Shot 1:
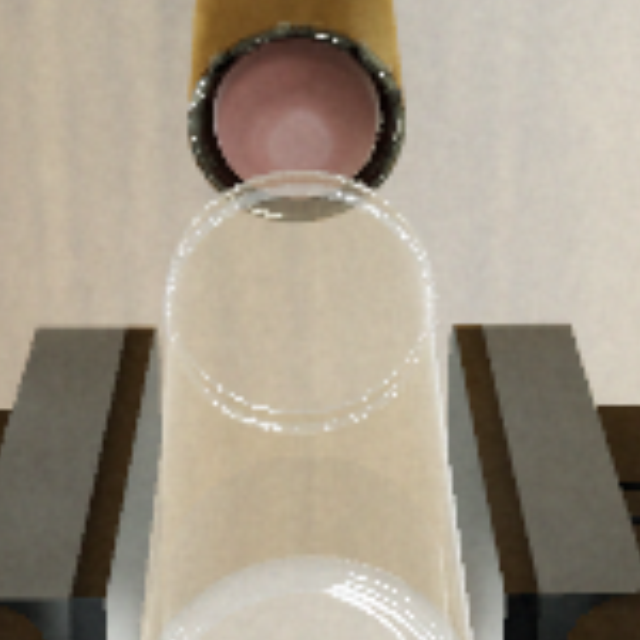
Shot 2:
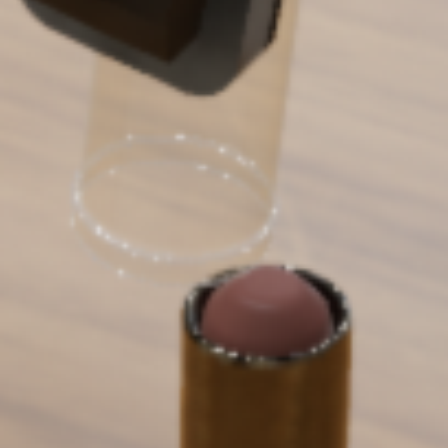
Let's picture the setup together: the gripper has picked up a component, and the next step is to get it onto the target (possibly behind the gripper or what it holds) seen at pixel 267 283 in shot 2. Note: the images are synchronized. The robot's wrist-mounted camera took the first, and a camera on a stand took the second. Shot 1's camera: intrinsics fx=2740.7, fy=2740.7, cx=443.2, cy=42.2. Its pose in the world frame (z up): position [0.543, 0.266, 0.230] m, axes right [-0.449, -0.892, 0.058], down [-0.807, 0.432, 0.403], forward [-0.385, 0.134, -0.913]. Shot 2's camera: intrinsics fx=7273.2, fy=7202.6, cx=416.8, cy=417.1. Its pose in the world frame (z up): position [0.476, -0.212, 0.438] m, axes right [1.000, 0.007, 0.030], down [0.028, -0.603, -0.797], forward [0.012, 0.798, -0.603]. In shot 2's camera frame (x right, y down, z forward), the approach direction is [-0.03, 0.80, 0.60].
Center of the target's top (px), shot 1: (297, 146)
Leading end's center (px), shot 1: (300, 293)
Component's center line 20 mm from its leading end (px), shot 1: (302, 424)
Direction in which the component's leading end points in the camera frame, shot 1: [-0.06, -0.31, 0.95]
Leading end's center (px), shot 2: (172, 224)
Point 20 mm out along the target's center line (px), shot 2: (272, 97)
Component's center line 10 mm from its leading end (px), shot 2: (183, 135)
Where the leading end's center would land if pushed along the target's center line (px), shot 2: (172, 252)
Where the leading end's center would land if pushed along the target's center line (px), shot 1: (299, 271)

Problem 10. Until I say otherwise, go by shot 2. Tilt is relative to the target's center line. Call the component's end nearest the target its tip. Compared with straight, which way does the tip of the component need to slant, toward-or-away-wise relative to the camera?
Toward the camera

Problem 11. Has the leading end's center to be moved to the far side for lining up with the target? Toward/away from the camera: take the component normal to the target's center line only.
No
